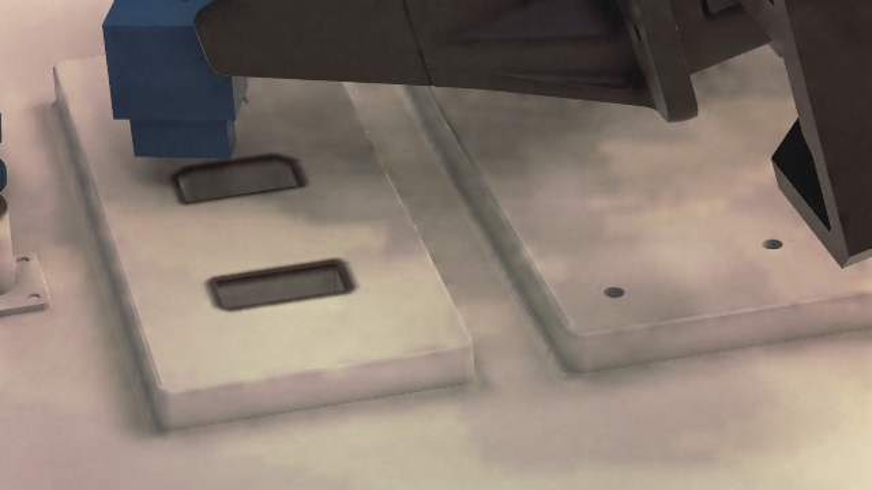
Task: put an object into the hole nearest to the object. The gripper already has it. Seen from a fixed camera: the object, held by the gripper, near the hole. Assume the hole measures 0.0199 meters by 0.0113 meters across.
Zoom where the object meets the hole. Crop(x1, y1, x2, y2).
crop(10, 0, 350, 340)
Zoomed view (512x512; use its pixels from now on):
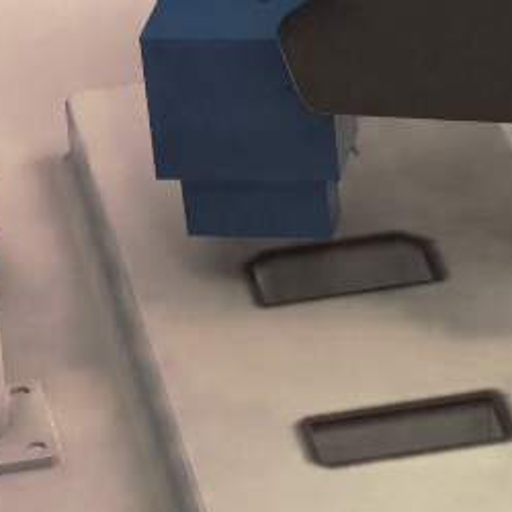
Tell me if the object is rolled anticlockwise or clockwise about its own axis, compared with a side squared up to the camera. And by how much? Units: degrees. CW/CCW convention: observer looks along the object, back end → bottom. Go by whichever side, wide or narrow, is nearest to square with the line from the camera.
clockwise, 13.7°
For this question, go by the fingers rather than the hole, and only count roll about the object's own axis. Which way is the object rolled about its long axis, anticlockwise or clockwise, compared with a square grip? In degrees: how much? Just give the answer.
clockwise, 21.7°
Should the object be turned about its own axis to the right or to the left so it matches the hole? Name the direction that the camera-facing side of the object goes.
right
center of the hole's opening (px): (341, 266)
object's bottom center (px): (266, 221)
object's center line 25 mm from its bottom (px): (245, 22)
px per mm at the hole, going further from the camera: 4.2
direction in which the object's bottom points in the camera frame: [0.05, 0.86, 0.51]
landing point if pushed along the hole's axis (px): (270, 276)
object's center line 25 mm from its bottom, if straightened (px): (251, 22)
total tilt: 1.7°
